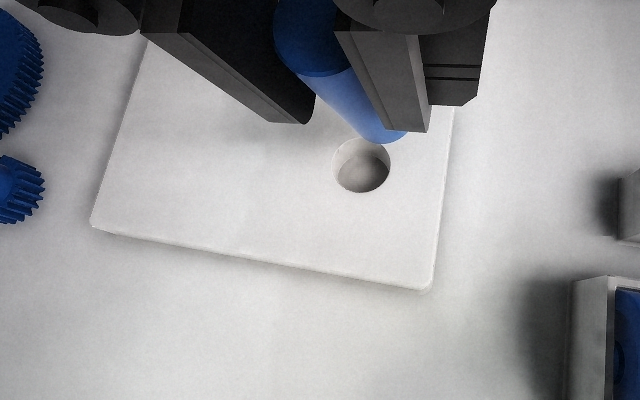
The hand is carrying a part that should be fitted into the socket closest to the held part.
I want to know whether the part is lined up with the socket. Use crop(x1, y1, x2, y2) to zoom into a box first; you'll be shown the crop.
crop(240, 0, 520, 280)
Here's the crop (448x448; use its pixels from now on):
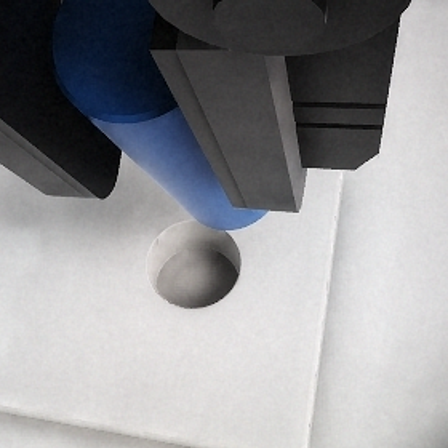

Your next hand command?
Swing the part's back end 10 degrees to the right and 11 degrees further from the camera, pivoting on its bottom. Move the part 7.5 mm to the left and 5.7 mm nearer to the camera. Then slide it straight in.
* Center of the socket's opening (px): (193, 263)
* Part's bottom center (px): (230, 179)
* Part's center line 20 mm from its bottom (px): (203, 138)
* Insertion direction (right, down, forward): [0.16, 0.27, 0.95]
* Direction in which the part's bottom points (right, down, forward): [0.31, 0.07, 0.95]
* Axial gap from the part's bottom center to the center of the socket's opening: 19.6 mm
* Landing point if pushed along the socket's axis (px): (231, 229)
